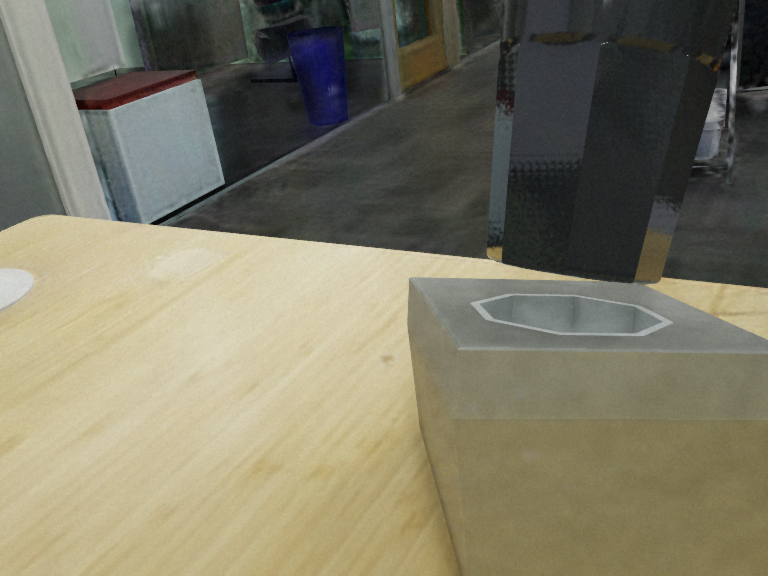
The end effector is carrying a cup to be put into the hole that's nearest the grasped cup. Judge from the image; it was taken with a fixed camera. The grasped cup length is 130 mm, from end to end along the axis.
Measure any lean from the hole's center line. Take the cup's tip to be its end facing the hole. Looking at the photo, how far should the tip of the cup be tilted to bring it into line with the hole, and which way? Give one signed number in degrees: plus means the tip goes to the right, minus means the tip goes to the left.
5°
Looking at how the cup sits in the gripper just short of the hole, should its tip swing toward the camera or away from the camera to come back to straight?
Its tip should swing 5° away from the camera.
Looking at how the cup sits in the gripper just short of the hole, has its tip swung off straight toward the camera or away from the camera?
Its tip has swung 5° toward the camera.
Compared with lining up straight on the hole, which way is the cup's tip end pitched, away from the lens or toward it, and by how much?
Toward the lens, 5°
